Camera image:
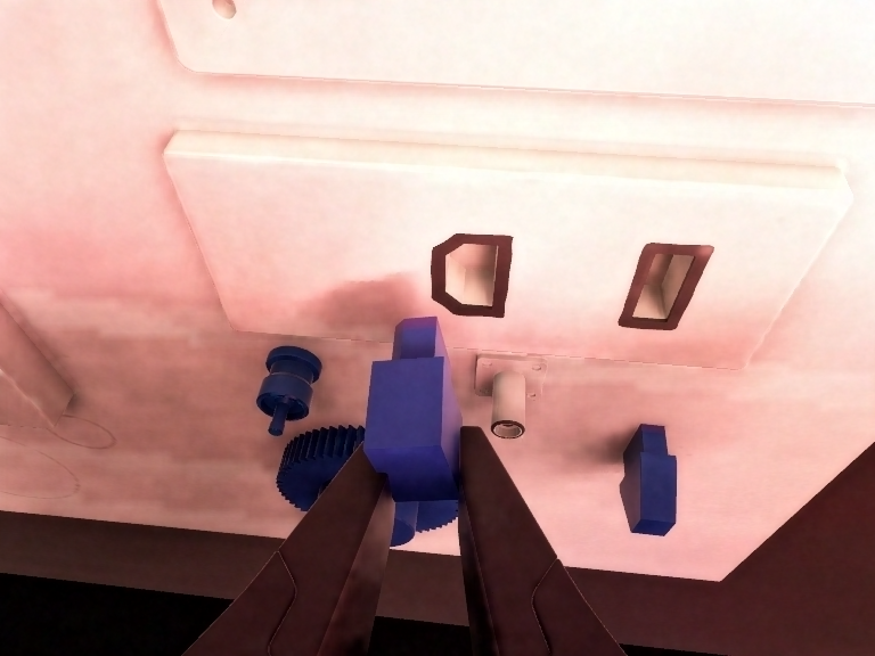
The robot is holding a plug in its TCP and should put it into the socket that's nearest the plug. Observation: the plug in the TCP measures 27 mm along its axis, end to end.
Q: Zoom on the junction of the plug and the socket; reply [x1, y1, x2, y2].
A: [340, 230, 670, 560]
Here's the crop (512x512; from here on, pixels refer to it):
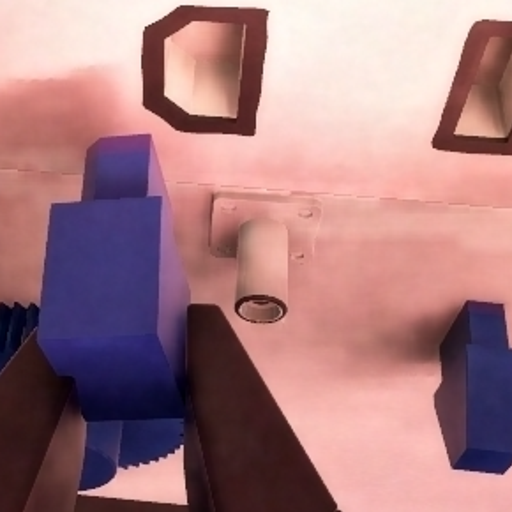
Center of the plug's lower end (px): [130, 177]
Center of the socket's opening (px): [202, 73]
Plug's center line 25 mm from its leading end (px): [119, 368]
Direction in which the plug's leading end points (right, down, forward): [0.03, -0.80, 0.60]
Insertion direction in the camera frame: [0.10, -0.78, 0.62]
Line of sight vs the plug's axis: 54.5°
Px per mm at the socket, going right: 7.8
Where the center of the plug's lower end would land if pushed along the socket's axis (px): [143, 84]
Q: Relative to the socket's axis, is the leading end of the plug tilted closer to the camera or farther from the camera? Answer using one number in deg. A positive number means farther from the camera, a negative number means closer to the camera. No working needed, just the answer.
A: -1.2
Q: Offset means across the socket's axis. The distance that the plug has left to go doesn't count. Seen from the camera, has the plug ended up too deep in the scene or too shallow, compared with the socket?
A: Too deep
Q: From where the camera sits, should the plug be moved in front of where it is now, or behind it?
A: in front
